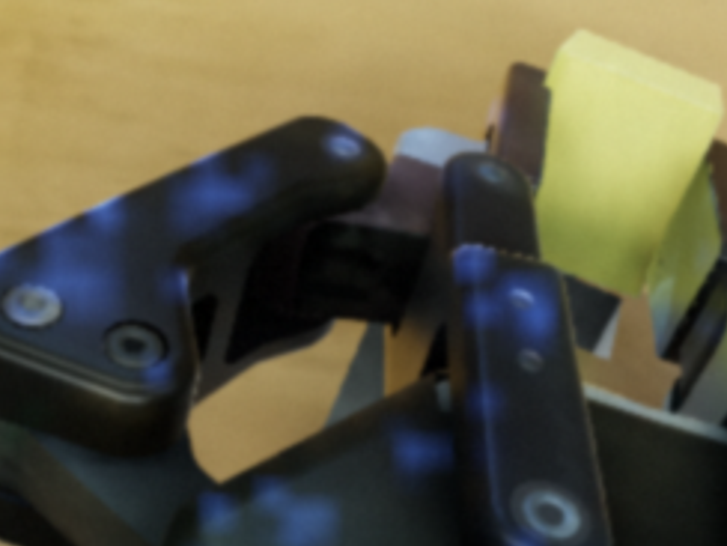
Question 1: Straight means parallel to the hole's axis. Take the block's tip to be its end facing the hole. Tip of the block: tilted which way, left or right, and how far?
4° to the right

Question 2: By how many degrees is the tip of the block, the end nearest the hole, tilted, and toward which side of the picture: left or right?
4° to the right
